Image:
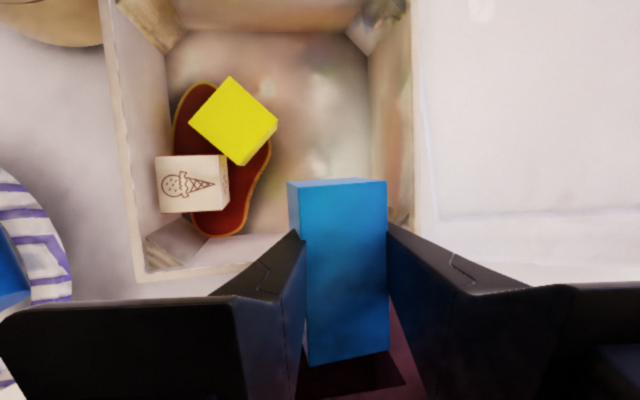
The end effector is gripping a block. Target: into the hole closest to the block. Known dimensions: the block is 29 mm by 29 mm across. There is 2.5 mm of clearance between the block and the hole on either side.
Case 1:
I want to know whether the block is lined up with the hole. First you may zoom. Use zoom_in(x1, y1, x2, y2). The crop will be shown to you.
zoom_in(220, 90, 530, 400)
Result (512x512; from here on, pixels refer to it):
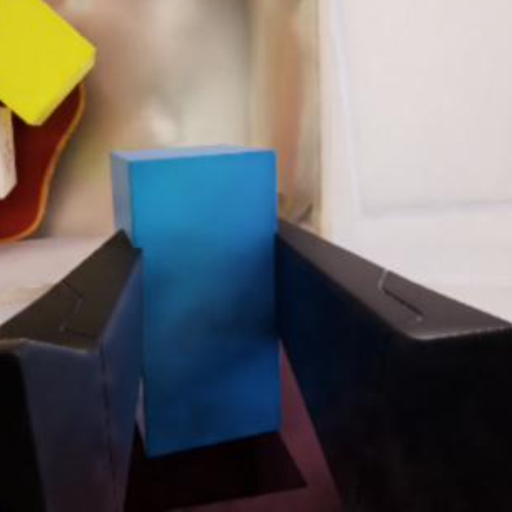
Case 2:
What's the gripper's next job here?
Twist the block 7° clockwise, as seen from its back end. Move the block 11 mm toward the camera. Then guide it straight in.
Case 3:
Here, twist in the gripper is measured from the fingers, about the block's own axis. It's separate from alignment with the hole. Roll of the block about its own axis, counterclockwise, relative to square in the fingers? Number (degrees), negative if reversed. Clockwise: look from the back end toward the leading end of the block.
12
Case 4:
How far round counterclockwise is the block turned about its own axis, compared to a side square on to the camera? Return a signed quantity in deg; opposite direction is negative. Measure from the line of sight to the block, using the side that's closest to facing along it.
16
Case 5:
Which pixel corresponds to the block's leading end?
(196, 403)
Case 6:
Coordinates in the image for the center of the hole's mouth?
(197, 438)
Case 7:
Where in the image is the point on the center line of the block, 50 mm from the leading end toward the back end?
(185, 191)
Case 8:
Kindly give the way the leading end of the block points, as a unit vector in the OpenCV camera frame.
[0.05, 0.99, 0.13]
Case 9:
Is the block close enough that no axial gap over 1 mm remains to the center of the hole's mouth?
Yes
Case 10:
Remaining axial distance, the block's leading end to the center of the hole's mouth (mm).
1 mm
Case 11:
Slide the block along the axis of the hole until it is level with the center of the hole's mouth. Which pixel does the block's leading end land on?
(196, 405)
